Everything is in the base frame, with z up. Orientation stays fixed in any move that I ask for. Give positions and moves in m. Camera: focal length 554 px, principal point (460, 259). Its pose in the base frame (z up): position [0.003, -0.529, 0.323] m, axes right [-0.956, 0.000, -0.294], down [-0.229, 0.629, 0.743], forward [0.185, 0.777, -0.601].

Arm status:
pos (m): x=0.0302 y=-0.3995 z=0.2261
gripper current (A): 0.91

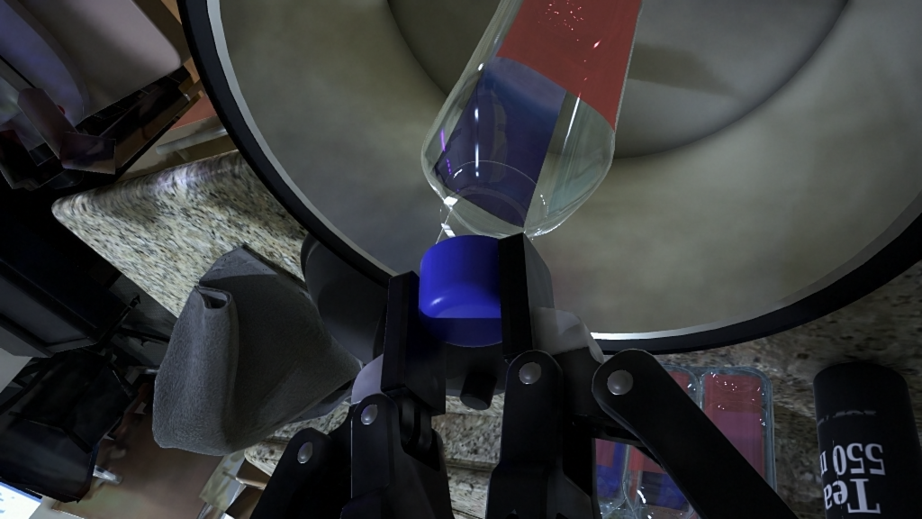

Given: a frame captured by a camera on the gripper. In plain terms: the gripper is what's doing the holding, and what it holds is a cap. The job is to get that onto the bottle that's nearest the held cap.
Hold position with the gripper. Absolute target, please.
x=0.0302 y=-0.3995 z=0.2261
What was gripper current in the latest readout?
0.91 A
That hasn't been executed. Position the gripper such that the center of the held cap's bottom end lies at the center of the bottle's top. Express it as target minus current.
x=0.0017 y=0.0040 z=-0.0070
